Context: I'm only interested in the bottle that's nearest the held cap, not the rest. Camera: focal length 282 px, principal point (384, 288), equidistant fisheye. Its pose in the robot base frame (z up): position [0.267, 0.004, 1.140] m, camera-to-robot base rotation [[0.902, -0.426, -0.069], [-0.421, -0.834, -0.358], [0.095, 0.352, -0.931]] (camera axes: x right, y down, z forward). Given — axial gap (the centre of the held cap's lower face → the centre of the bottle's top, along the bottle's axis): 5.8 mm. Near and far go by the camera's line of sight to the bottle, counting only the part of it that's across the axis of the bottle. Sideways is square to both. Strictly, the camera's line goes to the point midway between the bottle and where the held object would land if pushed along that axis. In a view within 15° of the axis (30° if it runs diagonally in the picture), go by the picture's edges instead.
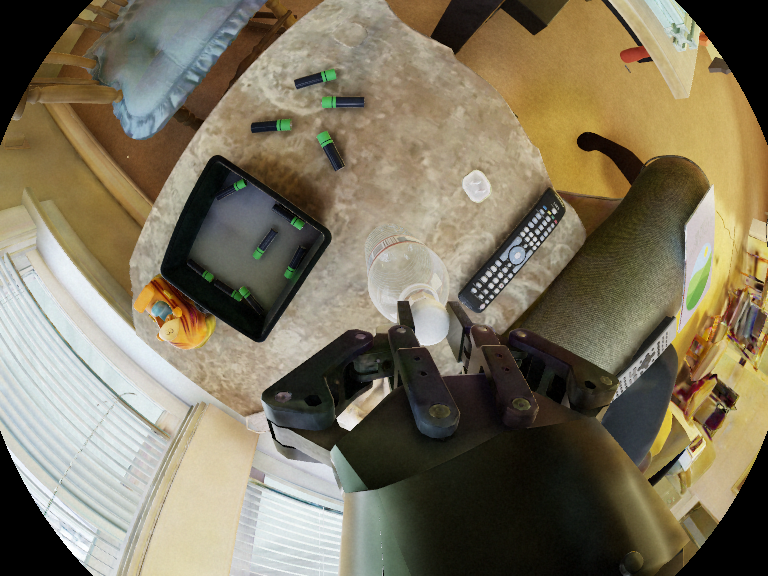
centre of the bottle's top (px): (423, 312)
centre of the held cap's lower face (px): (426, 319)
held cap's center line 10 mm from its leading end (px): (429, 325)
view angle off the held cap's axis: 23°
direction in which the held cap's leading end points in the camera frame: [-0.02, -0.26, 0.97]
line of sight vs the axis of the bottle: 29°
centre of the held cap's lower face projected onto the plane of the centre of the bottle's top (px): (424, 315)
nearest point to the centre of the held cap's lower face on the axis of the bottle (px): (425, 316)
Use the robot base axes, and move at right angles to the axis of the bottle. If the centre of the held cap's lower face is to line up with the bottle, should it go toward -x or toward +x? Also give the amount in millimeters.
0 mm
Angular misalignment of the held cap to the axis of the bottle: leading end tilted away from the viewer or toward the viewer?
away
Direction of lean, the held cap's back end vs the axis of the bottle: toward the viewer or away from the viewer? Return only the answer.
toward
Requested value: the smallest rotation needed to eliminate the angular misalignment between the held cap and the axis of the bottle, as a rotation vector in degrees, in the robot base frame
[7, 2, 0]
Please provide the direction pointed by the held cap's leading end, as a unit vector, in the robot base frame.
[0.03, -0.12, -0.99]
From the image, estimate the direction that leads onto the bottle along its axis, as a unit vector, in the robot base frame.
[0.00, 0.00, -1.00]
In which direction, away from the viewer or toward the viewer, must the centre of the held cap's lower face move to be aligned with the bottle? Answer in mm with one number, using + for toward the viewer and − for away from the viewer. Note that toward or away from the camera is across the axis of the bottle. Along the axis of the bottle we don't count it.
2
